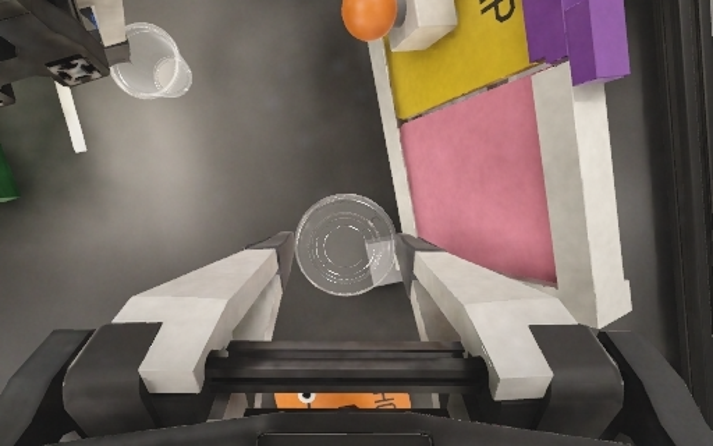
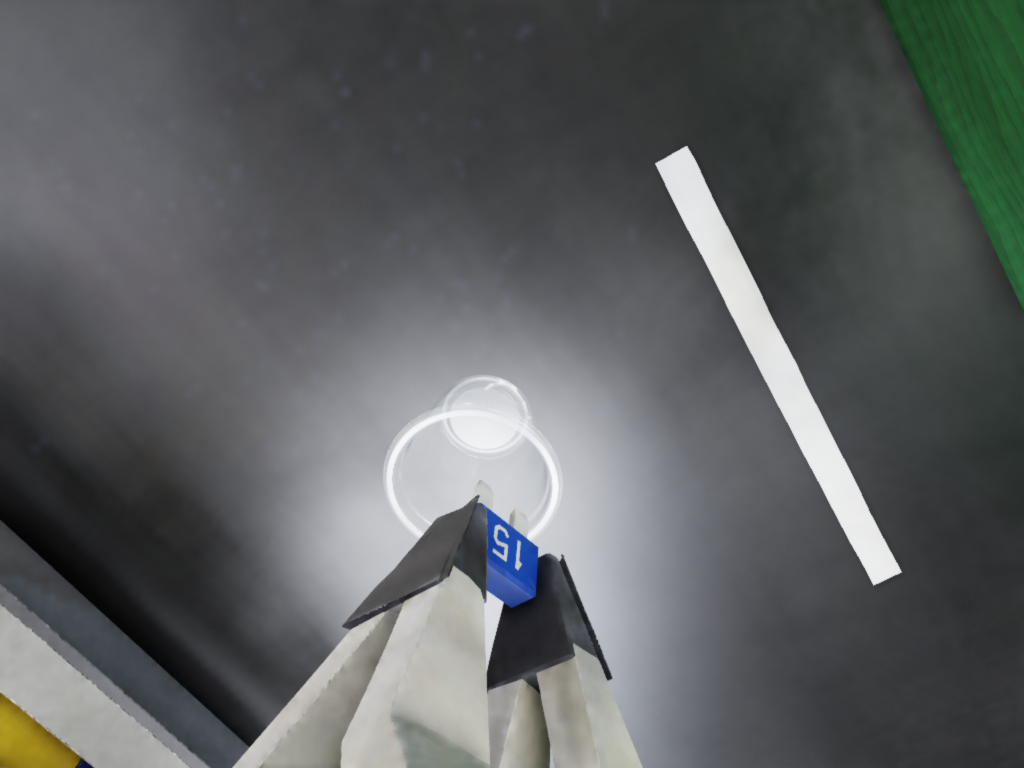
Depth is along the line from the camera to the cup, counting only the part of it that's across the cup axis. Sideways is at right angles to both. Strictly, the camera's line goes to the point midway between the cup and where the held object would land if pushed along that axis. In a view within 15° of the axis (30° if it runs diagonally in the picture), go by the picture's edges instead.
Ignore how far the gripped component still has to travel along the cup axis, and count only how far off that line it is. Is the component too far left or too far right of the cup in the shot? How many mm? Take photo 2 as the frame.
Right, 7.7 mm

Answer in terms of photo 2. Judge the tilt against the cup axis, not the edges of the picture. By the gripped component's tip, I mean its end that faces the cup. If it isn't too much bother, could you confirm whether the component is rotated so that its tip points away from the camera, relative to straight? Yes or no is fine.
No
